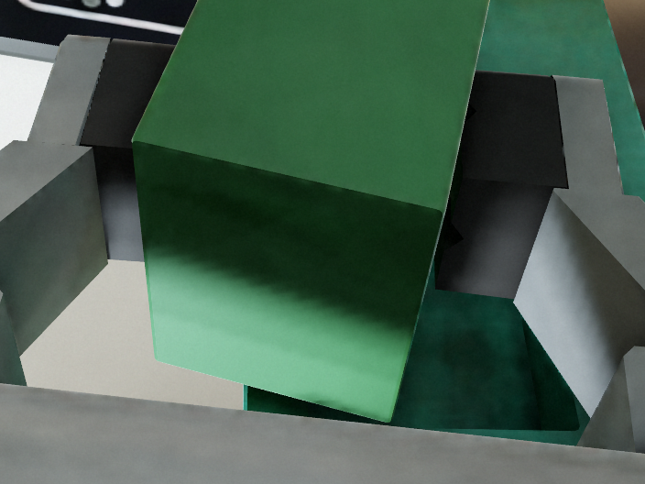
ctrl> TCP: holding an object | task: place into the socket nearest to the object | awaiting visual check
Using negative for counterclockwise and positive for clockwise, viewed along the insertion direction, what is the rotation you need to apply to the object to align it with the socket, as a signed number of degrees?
-15°

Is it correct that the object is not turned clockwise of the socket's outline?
No

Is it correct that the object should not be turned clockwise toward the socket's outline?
Yes

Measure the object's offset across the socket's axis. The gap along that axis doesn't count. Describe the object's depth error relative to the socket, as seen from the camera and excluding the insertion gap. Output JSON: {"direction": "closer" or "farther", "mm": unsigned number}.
{"direction": "closer", "mm": 3.4}

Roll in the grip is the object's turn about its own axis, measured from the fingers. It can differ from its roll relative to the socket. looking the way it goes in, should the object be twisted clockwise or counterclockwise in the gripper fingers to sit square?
counterclockwise

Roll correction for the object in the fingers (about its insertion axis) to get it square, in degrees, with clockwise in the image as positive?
-10°

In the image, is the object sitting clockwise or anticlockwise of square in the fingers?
clockwise

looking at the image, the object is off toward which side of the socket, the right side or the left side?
the left side

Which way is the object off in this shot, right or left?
It's off to the left.
